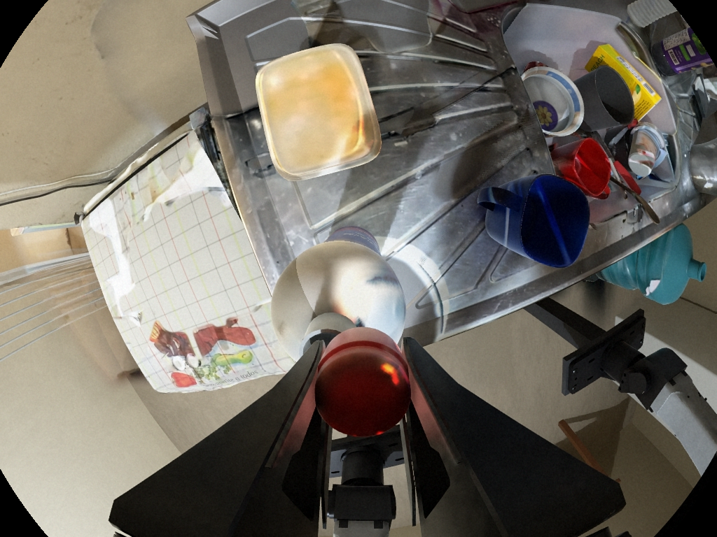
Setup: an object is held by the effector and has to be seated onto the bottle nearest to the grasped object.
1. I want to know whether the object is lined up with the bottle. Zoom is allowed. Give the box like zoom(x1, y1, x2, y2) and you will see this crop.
zoom(270, 270, 480, 480)
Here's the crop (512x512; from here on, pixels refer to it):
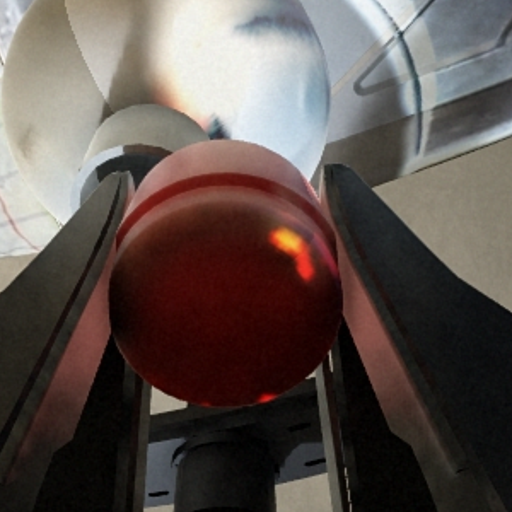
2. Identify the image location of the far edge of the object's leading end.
(213, 315)
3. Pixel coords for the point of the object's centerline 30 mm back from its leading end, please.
(225, 318)
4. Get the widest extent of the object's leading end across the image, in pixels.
192 px
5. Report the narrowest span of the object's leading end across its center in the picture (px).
177 px
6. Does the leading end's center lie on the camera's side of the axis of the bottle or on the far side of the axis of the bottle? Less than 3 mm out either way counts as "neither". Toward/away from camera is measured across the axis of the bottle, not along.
neither
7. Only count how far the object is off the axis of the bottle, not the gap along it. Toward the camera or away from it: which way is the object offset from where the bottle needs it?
Toward
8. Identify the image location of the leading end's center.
(225, 230)
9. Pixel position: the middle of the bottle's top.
(141, 209)
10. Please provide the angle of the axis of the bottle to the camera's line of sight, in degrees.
31 deg
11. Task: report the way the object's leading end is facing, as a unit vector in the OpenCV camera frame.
[0.01, 0.02, 1.00]
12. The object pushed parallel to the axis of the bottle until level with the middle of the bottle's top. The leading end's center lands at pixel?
(225, 210)
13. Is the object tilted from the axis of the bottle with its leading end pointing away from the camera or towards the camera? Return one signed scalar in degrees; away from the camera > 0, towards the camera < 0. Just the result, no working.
14
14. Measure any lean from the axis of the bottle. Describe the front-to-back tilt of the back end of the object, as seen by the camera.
Leaning toward the camera
